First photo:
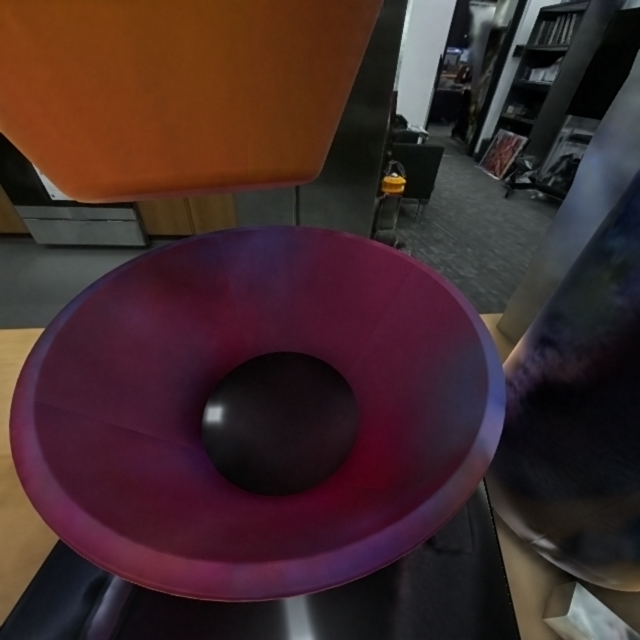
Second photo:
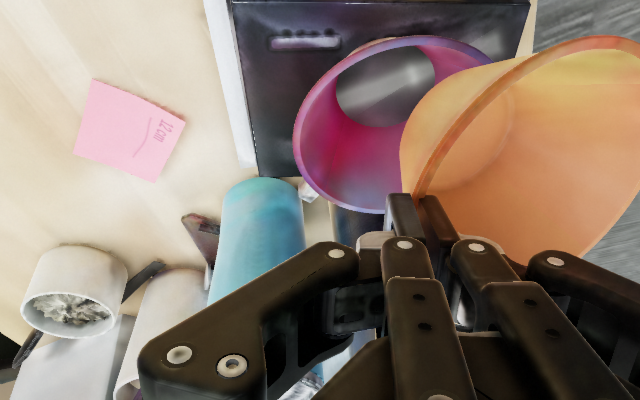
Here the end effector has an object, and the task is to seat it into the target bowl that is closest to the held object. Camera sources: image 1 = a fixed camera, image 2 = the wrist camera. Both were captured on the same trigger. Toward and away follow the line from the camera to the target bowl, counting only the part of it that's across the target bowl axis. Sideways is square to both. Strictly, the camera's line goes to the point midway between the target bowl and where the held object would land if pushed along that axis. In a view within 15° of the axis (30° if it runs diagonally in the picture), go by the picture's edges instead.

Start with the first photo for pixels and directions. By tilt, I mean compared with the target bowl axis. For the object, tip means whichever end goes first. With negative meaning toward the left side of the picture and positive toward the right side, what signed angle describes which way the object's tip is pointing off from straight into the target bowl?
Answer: +3°
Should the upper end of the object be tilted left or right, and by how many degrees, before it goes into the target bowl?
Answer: Right, 3 degrees
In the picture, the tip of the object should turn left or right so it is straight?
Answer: left
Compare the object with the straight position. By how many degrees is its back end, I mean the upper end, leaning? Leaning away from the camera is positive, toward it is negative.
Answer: +20°
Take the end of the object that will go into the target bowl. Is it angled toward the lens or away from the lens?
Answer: Toward the lens
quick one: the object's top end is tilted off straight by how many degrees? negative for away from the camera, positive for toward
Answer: -20°
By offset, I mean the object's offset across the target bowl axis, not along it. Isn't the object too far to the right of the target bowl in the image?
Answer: No
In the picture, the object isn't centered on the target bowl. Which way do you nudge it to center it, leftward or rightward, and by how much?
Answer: Rightward, 15 mm
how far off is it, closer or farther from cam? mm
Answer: farther, 26 mm
